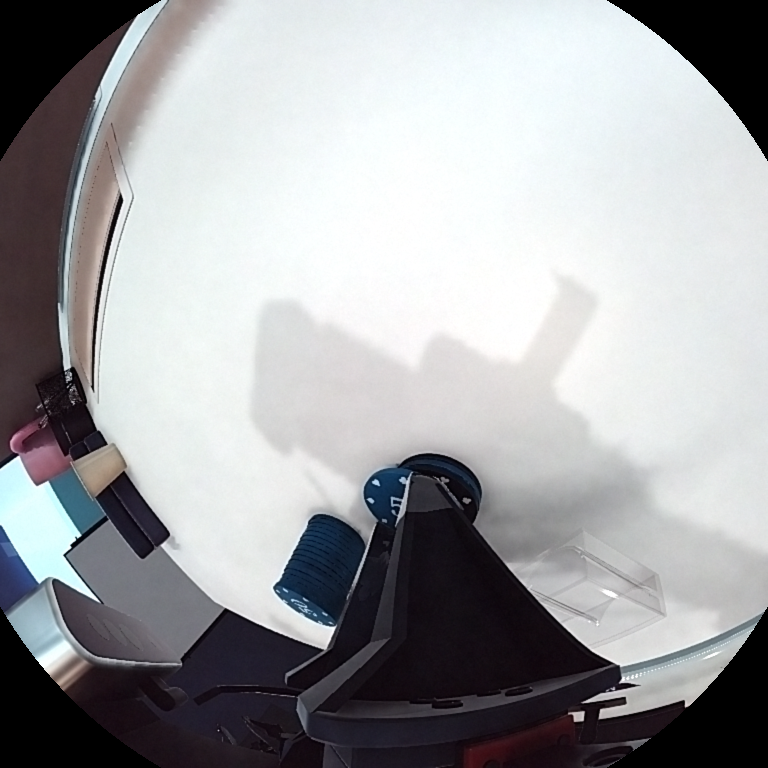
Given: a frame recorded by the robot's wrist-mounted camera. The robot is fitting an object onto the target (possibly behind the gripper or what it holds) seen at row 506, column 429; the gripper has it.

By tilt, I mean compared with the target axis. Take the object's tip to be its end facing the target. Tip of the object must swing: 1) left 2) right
1
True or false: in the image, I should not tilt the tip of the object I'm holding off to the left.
False
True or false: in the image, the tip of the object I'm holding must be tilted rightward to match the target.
False
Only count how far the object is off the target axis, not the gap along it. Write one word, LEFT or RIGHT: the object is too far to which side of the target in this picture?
LEFT
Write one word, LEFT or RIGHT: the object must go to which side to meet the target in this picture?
RIGHT
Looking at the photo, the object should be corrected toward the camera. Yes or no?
No
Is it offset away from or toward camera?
Toward
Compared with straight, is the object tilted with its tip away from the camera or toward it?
It's tilted with its tip toward the camera.
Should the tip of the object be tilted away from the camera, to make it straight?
Yes
